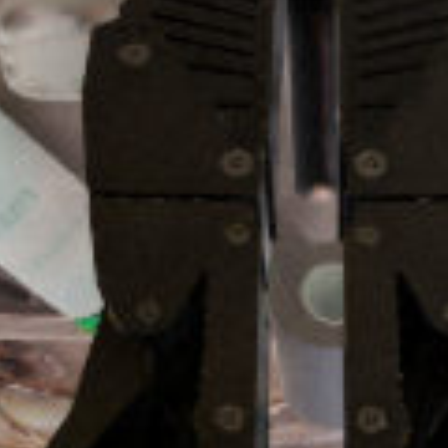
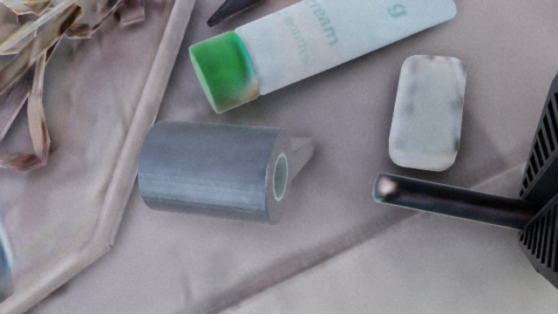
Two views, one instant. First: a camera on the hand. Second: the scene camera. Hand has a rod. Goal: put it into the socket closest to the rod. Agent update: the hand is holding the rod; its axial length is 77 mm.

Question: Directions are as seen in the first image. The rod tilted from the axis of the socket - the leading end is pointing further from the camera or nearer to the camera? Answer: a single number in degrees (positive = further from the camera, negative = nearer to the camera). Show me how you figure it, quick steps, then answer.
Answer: If it were straight, the rod would be seen about 39° from end-on
It's seen about 50° from end-on
Its tail end leans 50 - 39 = 11° further from the camera, so its leading end points nearer to the camera
=> -11

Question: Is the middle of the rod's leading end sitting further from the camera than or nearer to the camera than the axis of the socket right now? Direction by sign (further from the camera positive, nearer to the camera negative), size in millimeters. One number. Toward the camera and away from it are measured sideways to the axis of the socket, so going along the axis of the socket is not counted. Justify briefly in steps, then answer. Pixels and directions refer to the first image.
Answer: The first image: leading end at [315, 189], socket at [335, 293]
The second image: leading end at [375, 186], socket at [280, 176]
Let g be the gap along the axis, d the offset away from the first image's camera, and s the offset to the right in the first image
s ≈ -3.2 mm
In the first image it looks 23.8 mm out along the axis: 0.55 g + 0.83 d + 0.01 s = 23.8
In the second image it looks 31.6 mm out along the axis: 0.97 g + 0.23 d - 0.09 s = 31.6
Solving: g = 30.2 mm, d = 8.7 mm
=> 8.7

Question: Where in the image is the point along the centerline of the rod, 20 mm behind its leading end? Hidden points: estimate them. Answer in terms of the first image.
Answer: [313, 117]

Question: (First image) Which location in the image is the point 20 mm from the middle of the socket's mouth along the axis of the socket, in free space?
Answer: [332, 245]

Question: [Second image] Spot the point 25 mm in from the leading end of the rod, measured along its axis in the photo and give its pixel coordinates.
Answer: [450, 201]

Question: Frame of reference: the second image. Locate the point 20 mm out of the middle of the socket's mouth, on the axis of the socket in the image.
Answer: [341, 182]

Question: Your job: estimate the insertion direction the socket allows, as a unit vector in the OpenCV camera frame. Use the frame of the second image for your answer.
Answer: [-0.96, -0.08, 0.25]

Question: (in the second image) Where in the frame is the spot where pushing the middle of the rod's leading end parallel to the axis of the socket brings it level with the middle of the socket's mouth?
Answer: [287, 177]

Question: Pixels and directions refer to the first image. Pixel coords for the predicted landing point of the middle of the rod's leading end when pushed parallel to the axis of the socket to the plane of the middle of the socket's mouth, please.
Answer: [320, 265]

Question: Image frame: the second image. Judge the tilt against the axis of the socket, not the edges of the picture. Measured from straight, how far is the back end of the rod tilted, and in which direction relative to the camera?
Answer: 10°, away from the camera

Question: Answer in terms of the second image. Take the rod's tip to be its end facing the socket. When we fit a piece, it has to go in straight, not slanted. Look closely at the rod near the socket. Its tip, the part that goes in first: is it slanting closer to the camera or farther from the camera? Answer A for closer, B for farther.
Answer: A
